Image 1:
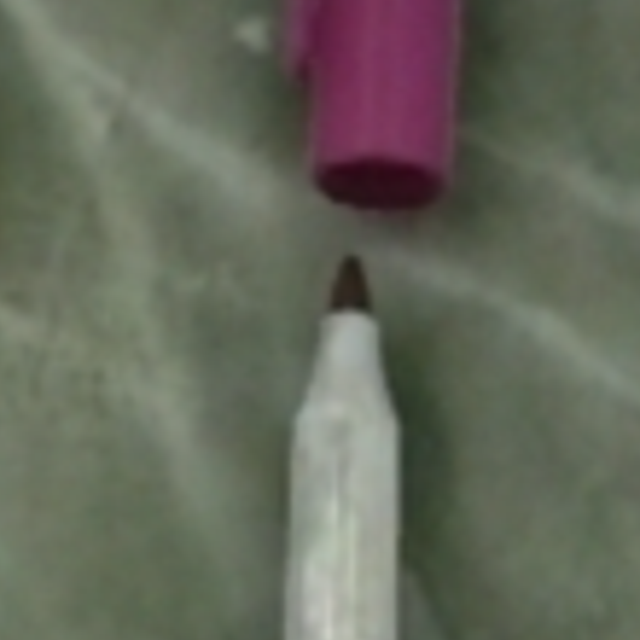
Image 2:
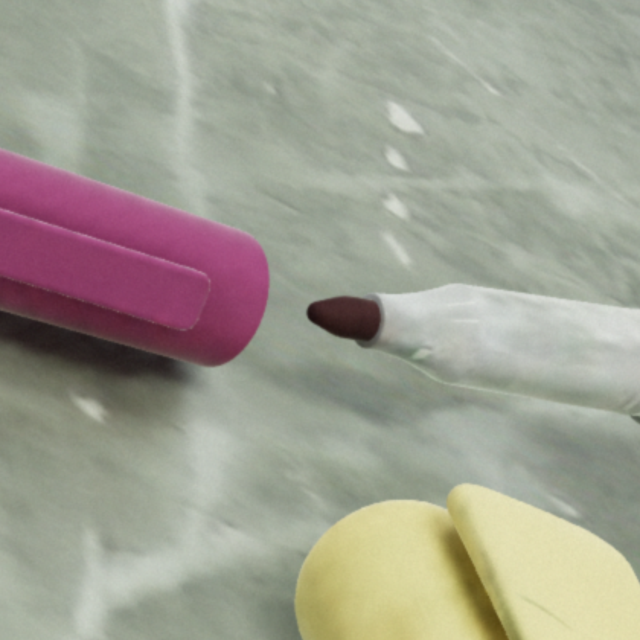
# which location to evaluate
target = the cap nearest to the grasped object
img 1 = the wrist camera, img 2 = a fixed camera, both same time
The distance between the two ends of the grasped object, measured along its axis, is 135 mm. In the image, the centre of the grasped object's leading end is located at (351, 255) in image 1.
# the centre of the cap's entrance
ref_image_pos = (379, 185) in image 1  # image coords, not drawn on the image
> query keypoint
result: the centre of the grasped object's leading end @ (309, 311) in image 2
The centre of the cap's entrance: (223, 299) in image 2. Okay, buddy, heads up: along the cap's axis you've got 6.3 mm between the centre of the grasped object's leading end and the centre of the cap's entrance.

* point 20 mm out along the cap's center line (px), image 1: (368, 443)
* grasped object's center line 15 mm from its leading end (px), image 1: (345, 443)
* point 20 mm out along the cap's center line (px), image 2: (415, 358)
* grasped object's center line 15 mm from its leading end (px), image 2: (461, 335)
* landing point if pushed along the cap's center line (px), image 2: (247, 292)
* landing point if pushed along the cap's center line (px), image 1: (354, 172)

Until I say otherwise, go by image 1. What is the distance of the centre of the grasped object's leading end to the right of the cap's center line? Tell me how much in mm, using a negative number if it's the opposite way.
-1.9

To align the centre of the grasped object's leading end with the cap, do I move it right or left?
right

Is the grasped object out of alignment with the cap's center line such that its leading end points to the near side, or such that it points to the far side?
far side

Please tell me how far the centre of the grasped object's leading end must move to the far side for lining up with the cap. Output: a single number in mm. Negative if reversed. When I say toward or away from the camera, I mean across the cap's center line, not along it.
+2.0

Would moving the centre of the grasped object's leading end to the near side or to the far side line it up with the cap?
far side

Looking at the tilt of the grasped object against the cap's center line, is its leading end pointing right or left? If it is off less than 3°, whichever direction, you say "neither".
neither
